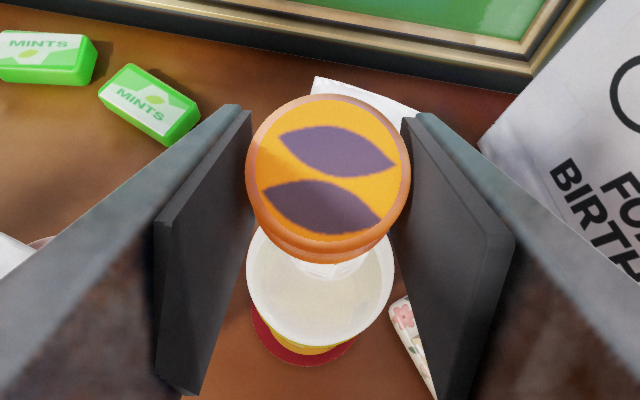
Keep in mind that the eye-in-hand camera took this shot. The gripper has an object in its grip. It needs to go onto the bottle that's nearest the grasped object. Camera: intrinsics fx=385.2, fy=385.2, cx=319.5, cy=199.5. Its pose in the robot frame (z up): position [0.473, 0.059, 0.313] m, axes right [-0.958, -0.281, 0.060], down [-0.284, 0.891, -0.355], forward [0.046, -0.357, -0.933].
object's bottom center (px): [325, 191]
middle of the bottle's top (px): [332, 223]
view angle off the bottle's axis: 18°
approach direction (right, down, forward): [-0.06, 0.35, 0.93]
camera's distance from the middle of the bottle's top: 12.0 cm
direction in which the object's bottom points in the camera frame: [-0.02, 0.19, 0.98]
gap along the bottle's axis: 30.1 mm
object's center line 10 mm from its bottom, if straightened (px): [328, 173]
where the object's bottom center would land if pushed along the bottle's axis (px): [318, 228]
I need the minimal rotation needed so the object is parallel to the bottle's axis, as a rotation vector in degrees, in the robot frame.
[10, 0, 0]
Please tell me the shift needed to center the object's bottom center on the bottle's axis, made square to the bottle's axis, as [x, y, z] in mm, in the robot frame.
[-3.8, -2.7, 0.0]
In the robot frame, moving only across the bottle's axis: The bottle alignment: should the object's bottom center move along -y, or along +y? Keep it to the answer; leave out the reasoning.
-y
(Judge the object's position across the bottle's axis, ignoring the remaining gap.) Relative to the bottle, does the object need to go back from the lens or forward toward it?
Back from the lens, 2.5 mm.
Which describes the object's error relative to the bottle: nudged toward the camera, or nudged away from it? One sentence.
It's nudged toward the camera.
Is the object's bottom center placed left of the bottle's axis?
yes
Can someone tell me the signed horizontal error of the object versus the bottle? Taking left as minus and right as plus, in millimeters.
-3.9 mm
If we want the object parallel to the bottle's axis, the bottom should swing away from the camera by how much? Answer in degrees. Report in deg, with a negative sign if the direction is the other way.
-10
